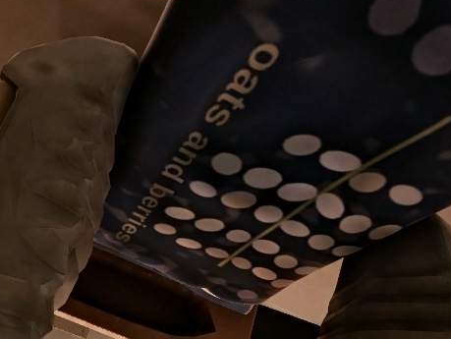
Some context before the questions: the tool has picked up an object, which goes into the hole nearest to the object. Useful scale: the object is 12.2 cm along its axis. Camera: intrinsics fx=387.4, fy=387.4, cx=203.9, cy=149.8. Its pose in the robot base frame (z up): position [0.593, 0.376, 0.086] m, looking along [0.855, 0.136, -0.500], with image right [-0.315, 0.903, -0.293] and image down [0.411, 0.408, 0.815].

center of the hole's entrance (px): (126, 291)
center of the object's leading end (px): (152, 272)
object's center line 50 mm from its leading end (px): (233, 201)
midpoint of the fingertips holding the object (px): (269, 143)
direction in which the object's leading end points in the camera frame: [-0.45, 0.54, 0.71]
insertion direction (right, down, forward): [-0.31, 0.41, 0.86]
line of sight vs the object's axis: 26.8°
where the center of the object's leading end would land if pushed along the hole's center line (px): (144, 279)
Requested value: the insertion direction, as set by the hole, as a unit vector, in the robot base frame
[1.00, 0.00, 0.00]
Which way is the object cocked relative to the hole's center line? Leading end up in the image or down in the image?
down
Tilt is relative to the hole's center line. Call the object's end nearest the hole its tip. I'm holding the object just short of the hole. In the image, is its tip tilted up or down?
Down
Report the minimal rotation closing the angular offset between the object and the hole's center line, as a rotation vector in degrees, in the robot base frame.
[0, 12, 5]
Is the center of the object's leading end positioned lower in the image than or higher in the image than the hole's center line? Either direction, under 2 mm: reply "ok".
higher
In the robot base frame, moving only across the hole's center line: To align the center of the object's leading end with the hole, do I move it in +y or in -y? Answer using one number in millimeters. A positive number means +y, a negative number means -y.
-4
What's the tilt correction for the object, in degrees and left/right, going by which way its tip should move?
8.5° right
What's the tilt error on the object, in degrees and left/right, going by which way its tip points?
8.5° left
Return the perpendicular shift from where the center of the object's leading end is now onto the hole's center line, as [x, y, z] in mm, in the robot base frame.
[0.0, -4.1, 5.9]
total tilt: 13.4°
